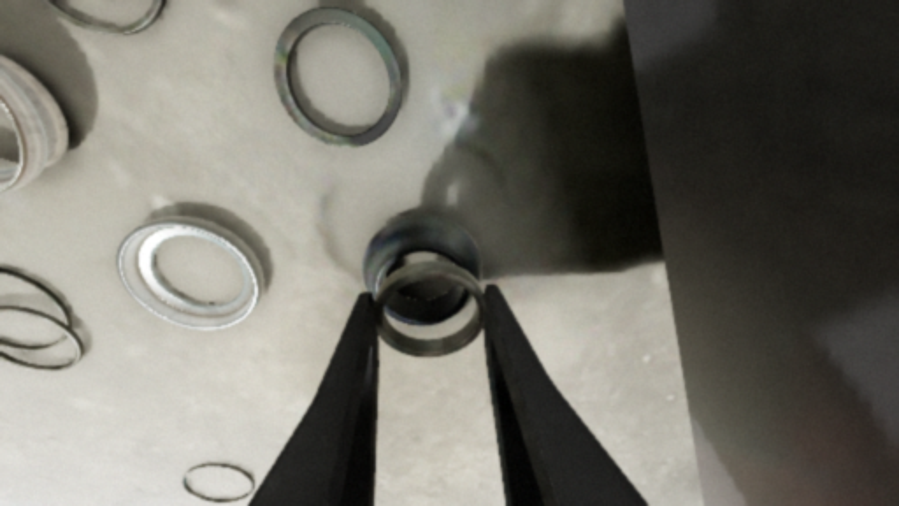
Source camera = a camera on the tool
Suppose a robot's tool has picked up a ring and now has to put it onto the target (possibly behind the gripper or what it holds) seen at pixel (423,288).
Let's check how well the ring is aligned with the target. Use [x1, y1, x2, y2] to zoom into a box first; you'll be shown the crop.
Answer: [350, 200, 550, 400]
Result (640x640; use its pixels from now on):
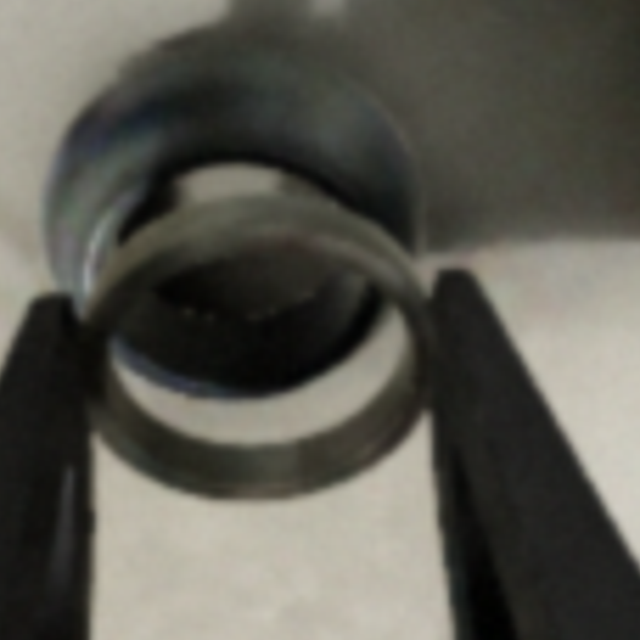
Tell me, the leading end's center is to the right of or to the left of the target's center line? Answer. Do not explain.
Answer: Right
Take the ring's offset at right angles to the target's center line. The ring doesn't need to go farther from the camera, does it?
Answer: Yes, it does.
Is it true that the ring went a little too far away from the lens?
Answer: No
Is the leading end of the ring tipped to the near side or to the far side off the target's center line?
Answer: Near side
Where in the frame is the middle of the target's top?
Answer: (236,283)
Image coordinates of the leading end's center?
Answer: (258,337)
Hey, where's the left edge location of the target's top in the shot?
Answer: (74,291)
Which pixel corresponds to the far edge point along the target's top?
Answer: (242,407)
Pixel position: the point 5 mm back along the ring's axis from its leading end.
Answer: (260,371)
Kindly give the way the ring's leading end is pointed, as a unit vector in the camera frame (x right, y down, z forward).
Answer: [-0.09, -0.52, 0.85]
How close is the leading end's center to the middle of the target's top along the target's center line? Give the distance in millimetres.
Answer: 15.5 mm
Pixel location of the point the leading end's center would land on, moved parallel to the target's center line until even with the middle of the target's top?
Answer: (253,255)
